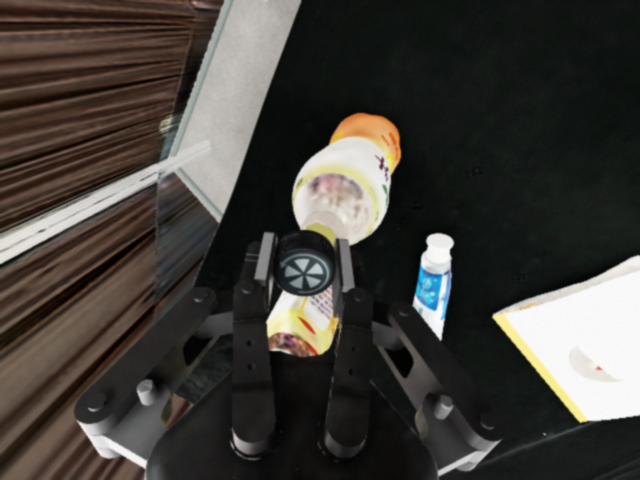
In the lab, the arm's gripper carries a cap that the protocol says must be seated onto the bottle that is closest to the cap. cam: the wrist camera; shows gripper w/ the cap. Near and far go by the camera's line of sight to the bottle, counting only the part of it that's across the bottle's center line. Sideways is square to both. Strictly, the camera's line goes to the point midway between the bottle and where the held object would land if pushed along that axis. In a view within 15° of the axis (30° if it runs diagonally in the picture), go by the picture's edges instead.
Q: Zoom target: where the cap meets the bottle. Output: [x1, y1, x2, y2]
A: [240, 190, 360, 310]
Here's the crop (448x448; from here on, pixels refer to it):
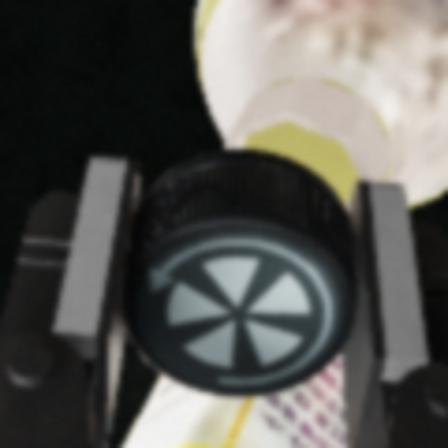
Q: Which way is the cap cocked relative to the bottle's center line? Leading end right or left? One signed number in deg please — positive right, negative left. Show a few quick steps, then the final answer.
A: Leading end at (242,242)
10 mm back along its center line: (240,285)
If it were straight, that would be at (220,282)
The difference has a component of 18.9 px right
At about 7.37 px/mm, that's 18.9 / 7.37 = 2.6 mm
Its rear end leans asin(2.6 / 10) = 15° that way, so its leading end points left
So: -15
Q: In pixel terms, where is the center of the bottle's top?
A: (294,188)
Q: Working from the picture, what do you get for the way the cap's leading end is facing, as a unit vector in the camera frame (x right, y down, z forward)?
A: [-0.01, -0.55, 0.84]
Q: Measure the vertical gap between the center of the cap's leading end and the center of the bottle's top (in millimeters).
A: 16.5
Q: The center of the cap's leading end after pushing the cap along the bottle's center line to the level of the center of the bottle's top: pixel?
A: (274,184)
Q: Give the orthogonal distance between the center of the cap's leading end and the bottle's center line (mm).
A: 3.2
